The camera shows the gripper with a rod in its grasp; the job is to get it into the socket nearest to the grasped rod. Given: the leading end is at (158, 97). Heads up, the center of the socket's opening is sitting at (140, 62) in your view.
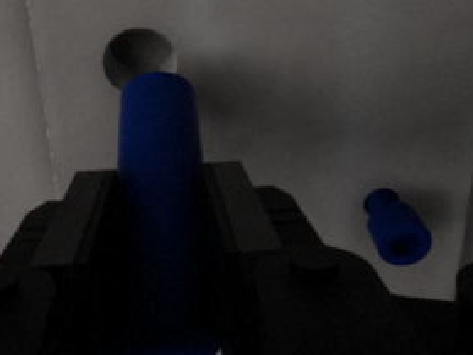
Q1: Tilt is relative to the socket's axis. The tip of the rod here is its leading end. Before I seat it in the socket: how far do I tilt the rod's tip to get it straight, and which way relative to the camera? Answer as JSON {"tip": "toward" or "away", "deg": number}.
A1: {"tip": "away", "deg": 18}
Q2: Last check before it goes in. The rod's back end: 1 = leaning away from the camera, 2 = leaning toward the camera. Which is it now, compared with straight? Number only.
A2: 1
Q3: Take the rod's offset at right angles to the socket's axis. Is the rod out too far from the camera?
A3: Yes
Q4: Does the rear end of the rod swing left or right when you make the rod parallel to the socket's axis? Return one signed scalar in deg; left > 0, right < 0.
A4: 2
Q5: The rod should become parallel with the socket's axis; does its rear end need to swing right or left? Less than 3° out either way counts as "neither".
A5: neither
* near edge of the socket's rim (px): (140, 28)
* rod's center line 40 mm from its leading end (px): (163, 286)
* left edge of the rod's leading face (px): (119, 97)
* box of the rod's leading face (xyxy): [119, 69, 196, 123]
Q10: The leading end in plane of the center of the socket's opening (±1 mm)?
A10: no
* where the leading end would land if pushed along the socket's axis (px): (158, 72)
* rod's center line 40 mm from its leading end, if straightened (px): (159, 230)
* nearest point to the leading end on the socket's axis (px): (138, 87)
